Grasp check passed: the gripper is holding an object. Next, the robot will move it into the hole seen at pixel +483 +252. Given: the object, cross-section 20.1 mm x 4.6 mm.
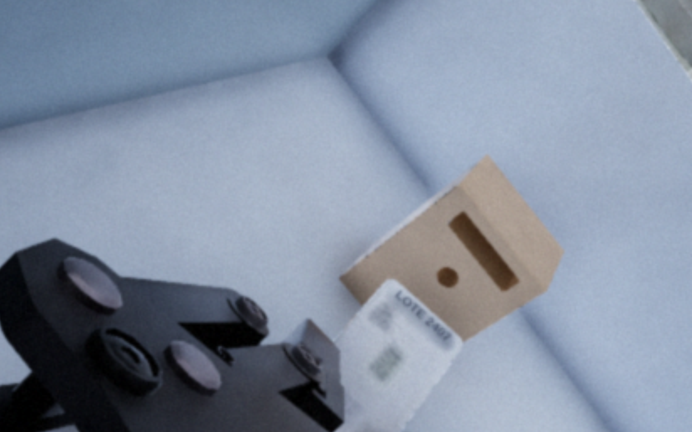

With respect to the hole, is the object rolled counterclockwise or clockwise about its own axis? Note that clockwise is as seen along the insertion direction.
counterclockwise
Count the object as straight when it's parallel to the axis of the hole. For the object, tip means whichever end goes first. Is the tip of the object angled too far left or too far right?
Too far right
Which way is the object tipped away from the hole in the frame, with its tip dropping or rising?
rising
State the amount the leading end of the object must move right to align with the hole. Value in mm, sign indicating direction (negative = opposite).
4.6
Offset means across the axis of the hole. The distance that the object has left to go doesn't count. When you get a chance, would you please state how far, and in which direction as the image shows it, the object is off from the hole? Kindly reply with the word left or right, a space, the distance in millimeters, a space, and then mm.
left 4.6 mm
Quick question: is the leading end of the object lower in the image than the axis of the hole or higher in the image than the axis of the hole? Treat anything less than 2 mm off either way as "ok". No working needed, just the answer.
lower
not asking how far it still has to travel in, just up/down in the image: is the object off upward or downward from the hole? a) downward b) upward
a
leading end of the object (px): (424, 312)
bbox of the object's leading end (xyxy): [383, 274, 467, 349]
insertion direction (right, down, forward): [0.36, -0.43, 0.83]
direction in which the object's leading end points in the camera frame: [0.55, -0.64, 0.55]
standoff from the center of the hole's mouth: 28.1 mm
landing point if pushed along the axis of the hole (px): (463, 259)
